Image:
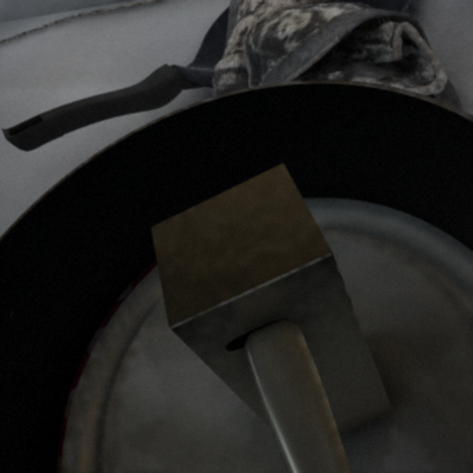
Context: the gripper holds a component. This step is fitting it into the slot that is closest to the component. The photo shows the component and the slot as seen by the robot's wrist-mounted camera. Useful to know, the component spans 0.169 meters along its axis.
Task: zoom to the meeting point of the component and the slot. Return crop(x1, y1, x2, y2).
crop(140, 220, 370, 450)
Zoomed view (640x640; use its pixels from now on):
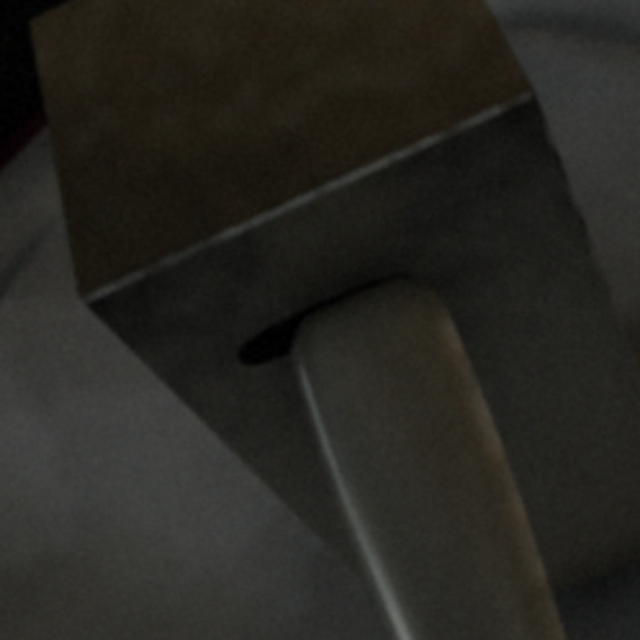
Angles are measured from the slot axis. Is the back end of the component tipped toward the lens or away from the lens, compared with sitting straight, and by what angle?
Away from the lens, 8°
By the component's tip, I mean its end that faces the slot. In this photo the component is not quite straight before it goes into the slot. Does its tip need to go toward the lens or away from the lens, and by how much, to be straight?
Away from the lens, 8°
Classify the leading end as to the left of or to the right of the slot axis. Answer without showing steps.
right
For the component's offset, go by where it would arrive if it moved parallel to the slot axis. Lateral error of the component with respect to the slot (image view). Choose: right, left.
Right
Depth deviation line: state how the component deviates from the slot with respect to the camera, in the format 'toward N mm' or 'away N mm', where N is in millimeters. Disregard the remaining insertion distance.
toward 5 mm
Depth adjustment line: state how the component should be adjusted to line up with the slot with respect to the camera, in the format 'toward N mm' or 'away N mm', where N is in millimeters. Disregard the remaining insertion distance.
away 5 mm
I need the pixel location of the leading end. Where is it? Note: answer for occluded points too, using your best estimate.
(354, 299)
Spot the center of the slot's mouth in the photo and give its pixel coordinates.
(325, 318)
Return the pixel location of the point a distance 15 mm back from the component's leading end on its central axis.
(411, 457)
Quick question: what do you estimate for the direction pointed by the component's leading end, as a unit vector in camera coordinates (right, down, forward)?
[-0.28, -0.76, 0.59]
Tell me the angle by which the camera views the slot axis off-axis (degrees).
58
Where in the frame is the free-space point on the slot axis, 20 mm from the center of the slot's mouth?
(392, 518)
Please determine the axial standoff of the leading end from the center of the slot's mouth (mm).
2
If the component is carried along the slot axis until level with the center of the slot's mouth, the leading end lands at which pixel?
(347, 280)
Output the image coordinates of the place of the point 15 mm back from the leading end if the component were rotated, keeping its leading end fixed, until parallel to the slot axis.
(407, 448)
